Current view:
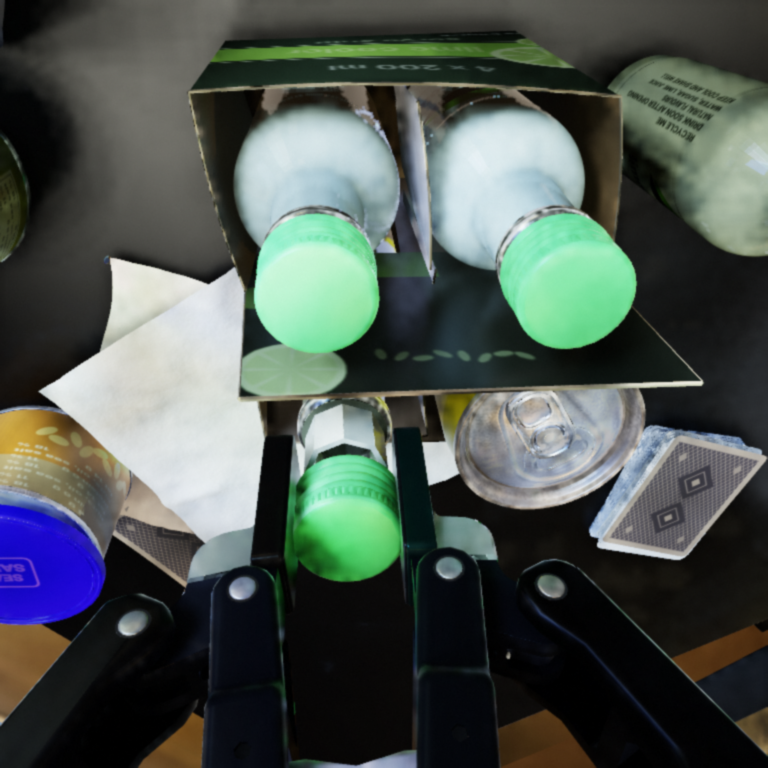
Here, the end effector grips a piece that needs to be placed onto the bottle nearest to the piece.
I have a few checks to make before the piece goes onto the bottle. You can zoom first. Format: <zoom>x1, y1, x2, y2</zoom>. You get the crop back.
<zoom>230, 410, 410, 590</zoom>
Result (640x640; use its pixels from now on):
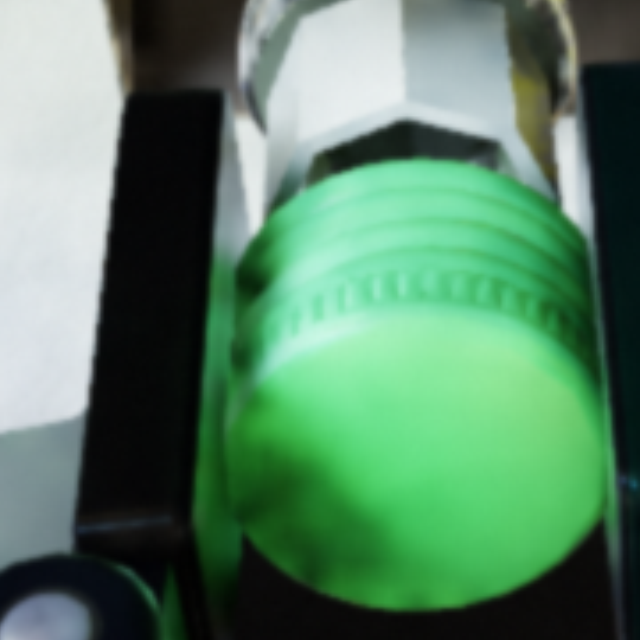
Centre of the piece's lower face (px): [417, 300]
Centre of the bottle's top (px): [413, 215]
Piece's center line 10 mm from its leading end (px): [420, 397]
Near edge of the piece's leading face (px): [412, 146]
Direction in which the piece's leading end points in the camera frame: [-0.06, -0.48, 0.88]
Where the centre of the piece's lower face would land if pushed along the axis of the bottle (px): [416, 258]
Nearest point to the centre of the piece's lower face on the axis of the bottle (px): [414, 256]
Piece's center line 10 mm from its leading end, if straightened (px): [422, 408]
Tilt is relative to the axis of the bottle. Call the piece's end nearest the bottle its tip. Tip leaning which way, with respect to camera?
Away from the camera.
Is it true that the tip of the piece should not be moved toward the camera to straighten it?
No
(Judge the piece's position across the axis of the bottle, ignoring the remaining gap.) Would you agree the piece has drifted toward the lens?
No
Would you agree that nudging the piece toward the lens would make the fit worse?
No
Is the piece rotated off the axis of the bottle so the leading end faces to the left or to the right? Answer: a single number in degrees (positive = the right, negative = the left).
0.5
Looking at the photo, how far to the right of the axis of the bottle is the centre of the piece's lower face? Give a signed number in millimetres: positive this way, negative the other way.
0
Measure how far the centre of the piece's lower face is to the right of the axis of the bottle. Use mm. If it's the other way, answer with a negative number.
0
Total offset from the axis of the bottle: 4 mm
